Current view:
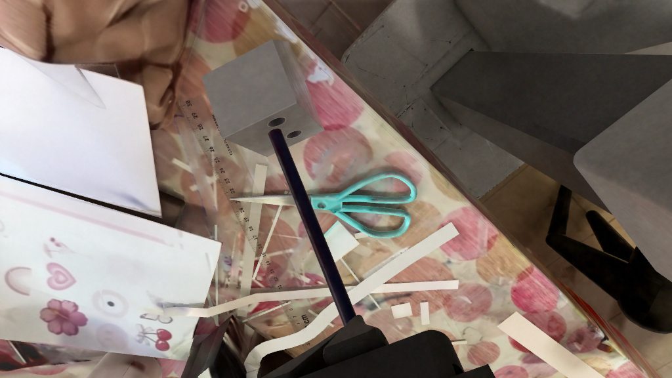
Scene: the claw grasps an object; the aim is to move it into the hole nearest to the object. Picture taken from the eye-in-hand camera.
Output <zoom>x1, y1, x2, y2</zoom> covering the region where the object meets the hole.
<zoom>230, 90, 330, 190</zoom>
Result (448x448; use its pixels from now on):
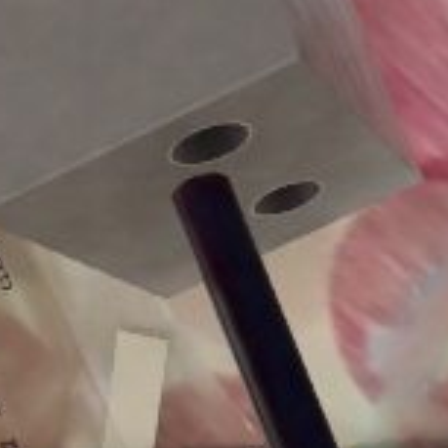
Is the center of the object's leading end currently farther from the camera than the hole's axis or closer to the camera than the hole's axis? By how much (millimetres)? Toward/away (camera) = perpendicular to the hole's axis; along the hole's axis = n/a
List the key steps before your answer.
Leading end at [198, 186], hole at [210, 144]
Gap along the axis ≈ 5.8 mm
Pushed straight in, it lands at [184, 147]
Its miss has a component of 5.5 px closer to the camera
Scale that way ≈ 3.01 px/mm
Offset = 5.5 / 3.01 = 1.8 mm
So: closer, 1.8 mm
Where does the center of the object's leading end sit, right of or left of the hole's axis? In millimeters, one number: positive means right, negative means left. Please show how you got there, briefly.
Leading end at [198, 186], hole at [210, 144]
Gap along the axis ≈ 5.8 mm
Pushed straight in, it lands at [184, 147]
Its miss has a component of 25.7 px left
Scale that way ≈ 7.49 px/mm
Offset = 25.7 / 7.49 = 3.4 mm
So: -3.4
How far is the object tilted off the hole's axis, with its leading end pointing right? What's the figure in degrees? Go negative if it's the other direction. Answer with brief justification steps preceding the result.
Leading end at [198, 186]
30 mm back along its center line: [280, 389]
If it were straight, that would be at [275, 392]
The difference has a component of 5.6 px right
At about 7.76 px/mm, that's 5.6 / 7.76 = 0.7 mm
Its tail end leans asin(0.7 / 30) = 1° that way, so its leading end points left
So: -1
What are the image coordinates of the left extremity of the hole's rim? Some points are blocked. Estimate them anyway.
[171, 157]
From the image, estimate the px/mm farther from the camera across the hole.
3.0
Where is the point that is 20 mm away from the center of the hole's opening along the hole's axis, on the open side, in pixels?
[260, 277]
